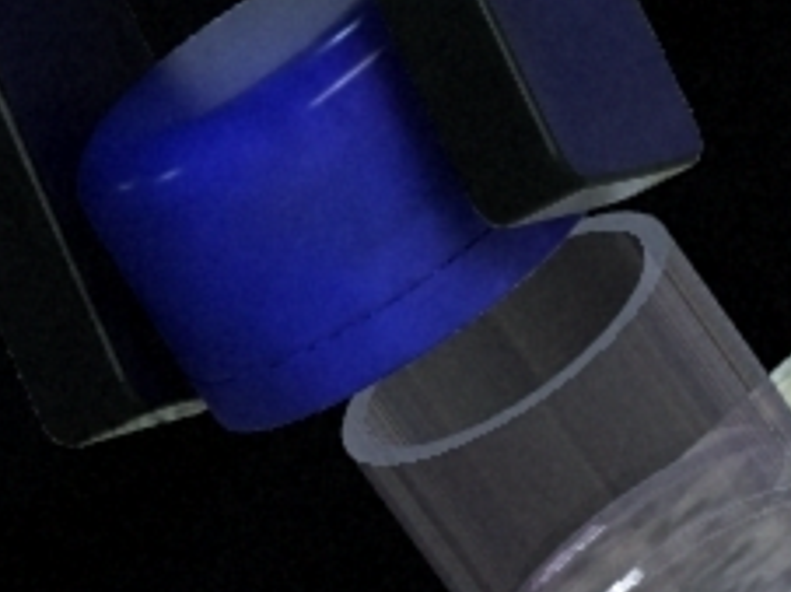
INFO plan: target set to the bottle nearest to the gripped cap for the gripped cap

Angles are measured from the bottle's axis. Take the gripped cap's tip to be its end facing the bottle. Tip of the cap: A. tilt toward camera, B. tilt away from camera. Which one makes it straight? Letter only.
B

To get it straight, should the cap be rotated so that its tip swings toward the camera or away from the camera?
Away from the camera

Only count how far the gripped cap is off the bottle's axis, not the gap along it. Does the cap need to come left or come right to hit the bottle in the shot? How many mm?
Right, 3 mm
